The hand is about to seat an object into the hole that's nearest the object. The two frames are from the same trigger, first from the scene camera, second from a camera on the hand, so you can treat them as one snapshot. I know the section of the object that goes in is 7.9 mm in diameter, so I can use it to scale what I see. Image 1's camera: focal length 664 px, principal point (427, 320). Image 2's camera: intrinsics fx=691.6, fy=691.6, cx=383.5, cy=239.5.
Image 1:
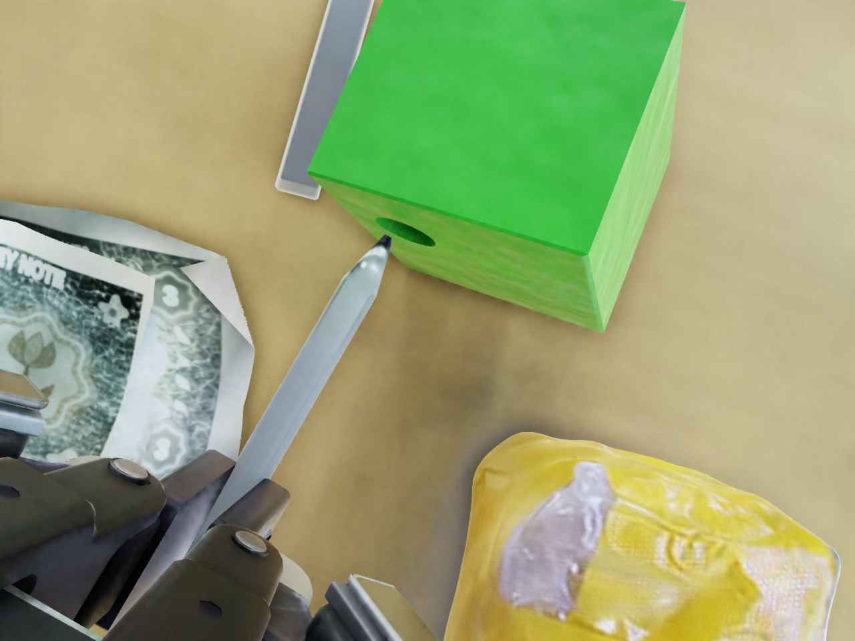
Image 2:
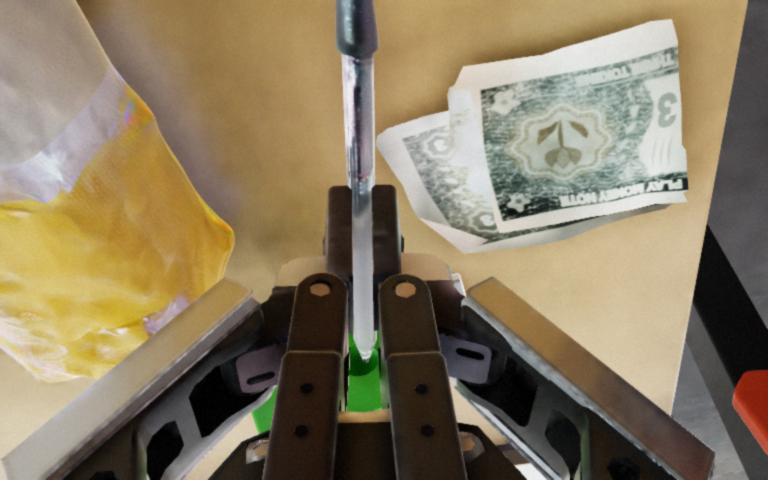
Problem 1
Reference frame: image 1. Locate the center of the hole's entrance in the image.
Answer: (405, 232)
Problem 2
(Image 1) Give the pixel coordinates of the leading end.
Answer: (388, 236)
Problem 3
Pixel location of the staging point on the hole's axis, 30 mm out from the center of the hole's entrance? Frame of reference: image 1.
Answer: (349, 364)
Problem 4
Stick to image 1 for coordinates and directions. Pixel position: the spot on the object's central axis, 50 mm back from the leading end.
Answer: (267, 449)
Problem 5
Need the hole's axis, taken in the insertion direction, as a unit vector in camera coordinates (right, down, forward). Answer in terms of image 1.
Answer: [0.38, -0.92, 0.10]
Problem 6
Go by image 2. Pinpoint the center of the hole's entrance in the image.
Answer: (359, 359)
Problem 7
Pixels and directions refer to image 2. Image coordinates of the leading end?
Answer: (366, 360)
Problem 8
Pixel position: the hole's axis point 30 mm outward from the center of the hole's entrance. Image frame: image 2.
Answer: (345, 306)
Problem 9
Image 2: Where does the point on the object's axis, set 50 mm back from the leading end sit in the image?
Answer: (361, 253)
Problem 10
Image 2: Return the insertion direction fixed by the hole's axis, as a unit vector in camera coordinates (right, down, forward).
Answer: [0.13, 0.70, 0.71]
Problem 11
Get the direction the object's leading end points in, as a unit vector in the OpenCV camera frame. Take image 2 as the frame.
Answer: [0.01, 0.75, 0.66]
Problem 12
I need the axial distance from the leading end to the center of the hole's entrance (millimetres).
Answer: 2.8 mm
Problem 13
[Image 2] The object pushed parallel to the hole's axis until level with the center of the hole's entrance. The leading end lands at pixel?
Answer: (367, 365)
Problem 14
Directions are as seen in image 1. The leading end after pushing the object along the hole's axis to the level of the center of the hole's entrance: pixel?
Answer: (393, 224)
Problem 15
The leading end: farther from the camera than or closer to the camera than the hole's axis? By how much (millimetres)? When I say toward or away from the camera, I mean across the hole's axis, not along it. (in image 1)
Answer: closer, 2.3 mm
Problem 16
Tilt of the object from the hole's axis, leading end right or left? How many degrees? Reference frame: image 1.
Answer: right, 7°
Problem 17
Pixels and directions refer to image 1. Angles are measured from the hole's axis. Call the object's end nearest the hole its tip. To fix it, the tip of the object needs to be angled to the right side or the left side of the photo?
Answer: It needs to be angled to the left side.
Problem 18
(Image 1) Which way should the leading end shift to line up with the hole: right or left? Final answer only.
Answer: right
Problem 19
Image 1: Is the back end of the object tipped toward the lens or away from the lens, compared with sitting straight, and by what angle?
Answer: Away from the lens, 5°
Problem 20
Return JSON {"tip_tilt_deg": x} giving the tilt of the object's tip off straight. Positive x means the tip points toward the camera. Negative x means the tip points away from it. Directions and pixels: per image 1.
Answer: {"tip_tilt_deg": 5}
